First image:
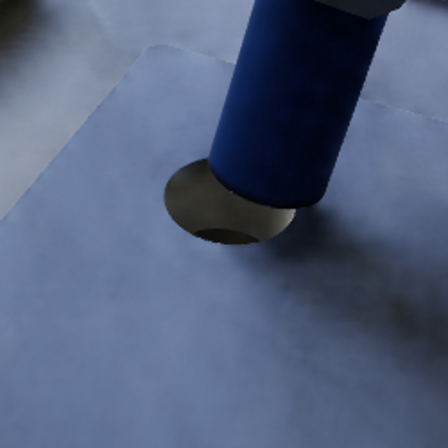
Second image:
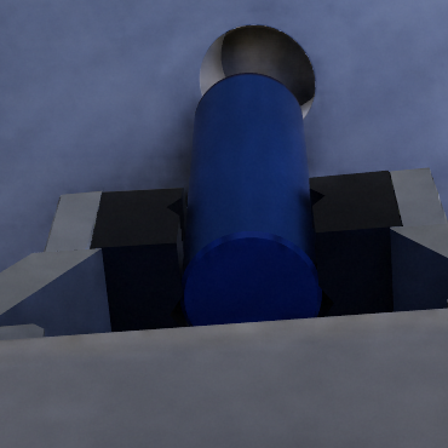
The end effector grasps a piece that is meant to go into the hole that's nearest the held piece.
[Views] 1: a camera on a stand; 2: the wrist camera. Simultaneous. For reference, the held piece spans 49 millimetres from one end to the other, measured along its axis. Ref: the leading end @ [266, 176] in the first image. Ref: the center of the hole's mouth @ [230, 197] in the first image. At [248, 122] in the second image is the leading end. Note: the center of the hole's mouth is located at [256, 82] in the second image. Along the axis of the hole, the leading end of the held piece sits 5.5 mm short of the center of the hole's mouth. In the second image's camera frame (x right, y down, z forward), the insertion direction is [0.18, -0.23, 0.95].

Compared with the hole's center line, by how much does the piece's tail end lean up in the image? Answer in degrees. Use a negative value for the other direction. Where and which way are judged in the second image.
-5
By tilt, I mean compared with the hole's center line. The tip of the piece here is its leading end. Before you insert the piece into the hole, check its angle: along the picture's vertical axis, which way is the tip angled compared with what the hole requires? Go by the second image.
Up
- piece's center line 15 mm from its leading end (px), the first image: [299, 74]
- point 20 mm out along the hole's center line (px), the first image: [247, 73]
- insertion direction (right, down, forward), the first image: [-0.16, 0.83, 0.54]
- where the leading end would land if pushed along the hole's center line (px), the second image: [256, 110]
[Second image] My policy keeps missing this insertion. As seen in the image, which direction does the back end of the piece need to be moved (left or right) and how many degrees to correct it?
Left, 12 degrees
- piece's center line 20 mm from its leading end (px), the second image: [249, 182]
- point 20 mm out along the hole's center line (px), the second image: [226, 123]
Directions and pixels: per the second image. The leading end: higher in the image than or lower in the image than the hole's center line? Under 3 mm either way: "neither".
lower
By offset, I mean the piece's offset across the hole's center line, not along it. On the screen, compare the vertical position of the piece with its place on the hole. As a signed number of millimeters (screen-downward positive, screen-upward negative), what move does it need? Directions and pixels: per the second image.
-4.4 mm
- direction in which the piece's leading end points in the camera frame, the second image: [-0.03, -0.32, 0.95]
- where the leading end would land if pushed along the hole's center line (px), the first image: [261, 208]
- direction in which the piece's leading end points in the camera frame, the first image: [-0.30, 0.88, 0.37]
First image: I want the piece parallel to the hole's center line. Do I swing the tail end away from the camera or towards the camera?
towards
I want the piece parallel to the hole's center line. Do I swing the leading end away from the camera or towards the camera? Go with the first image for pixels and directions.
away
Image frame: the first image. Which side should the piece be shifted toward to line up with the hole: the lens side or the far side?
the far side
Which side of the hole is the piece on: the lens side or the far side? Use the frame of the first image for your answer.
the lens side
